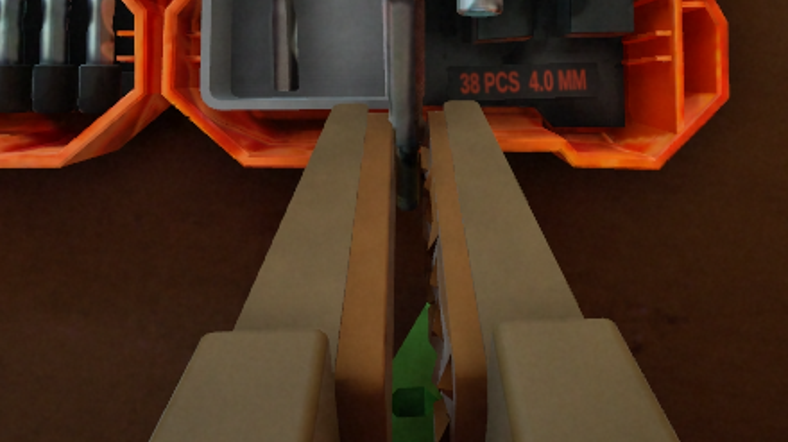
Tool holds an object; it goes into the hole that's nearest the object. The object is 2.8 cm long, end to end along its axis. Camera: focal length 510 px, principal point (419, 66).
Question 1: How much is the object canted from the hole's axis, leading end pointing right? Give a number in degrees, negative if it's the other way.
-0.7
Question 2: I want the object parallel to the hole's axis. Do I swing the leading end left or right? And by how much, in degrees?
0.7° right
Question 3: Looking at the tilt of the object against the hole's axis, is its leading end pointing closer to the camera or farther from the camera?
Farther
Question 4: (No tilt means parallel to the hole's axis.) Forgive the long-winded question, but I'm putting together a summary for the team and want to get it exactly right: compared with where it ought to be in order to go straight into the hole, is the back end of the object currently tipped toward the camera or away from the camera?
Toward
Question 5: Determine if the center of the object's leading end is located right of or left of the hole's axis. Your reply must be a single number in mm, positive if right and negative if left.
0
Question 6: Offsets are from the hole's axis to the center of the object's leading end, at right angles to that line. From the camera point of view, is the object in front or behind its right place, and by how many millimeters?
Behind, 9 mm
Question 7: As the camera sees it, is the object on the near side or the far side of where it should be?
the far side
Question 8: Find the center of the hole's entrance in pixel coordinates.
(411, 401)
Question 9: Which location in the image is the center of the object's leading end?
(407, 205)
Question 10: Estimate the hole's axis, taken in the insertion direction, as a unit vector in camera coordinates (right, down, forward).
[0.04, 1.00, -0.04]
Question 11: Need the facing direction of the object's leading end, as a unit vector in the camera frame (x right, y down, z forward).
[0.01, 0.92, 0.40]
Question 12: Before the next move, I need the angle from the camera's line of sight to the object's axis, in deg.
51.0
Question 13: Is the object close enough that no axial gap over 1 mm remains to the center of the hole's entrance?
No
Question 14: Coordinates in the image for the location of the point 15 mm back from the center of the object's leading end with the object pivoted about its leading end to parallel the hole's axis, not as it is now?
(403, 87)
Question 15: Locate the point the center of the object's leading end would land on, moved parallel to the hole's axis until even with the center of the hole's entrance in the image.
(413, 359)
